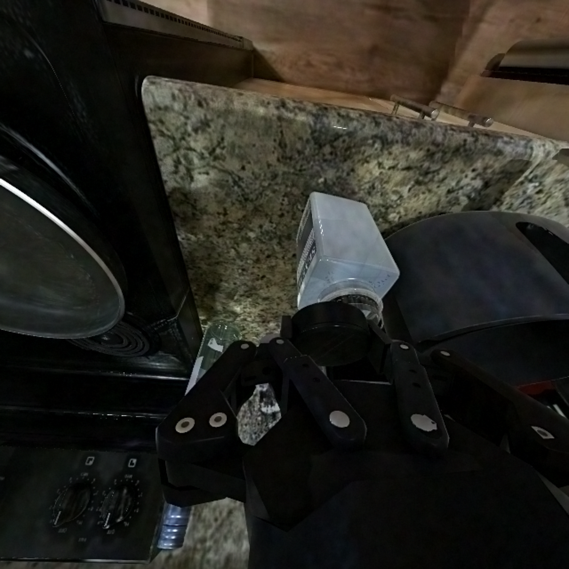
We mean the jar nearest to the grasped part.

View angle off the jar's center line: 58°
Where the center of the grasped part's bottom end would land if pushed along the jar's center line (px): [325, 315]
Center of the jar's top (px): [351, 327]
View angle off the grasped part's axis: 56°
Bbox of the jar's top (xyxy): [321, 308, 383, 342]
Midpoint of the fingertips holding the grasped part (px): [325, 327]
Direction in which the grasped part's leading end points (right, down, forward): [0.03, -0.71, 0.70]
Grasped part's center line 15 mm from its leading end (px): [329, 343]
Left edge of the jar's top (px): [321, 331]
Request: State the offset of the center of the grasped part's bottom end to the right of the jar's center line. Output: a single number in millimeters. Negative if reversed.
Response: -17.9
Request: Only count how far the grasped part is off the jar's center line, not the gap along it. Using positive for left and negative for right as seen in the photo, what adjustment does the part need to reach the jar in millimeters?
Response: -17.9 mm
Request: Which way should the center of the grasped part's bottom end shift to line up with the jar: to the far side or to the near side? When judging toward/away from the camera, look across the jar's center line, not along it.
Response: Far side
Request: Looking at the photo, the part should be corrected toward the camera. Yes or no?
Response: No
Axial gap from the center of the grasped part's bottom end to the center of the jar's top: 8.7 mm
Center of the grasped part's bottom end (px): [327, 325]
